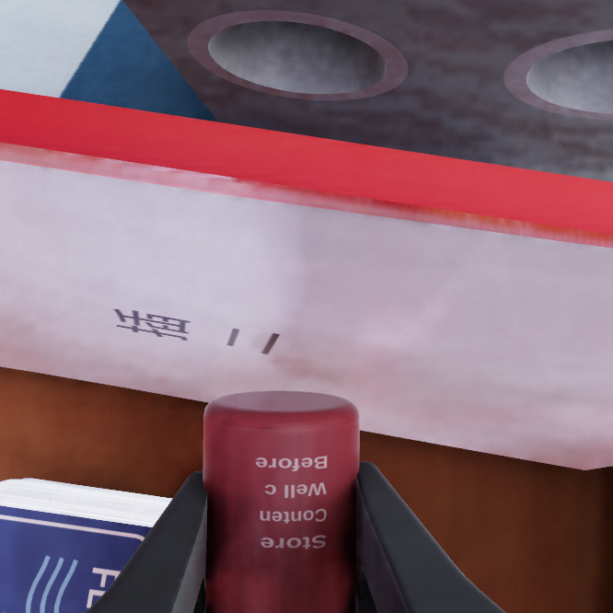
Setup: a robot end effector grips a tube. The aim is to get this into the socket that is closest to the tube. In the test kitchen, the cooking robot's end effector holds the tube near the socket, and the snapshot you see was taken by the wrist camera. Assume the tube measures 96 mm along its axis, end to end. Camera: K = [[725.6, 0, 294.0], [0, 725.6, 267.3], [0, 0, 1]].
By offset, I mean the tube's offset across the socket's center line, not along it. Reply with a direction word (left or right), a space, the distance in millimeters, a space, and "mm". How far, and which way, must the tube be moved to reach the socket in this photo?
left 4 mm

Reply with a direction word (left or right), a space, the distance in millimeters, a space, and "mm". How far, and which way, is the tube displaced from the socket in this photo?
right 4 mm

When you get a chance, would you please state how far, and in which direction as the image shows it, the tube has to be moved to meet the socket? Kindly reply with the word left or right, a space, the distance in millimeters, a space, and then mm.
left 4 mm

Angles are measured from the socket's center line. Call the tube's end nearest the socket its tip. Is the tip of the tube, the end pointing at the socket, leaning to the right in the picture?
No

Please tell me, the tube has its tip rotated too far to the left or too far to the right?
Too far to the left.

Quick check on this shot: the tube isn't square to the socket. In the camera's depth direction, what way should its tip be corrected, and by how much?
Away from the camera, 6°

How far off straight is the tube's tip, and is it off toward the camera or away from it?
6°, toward the camera
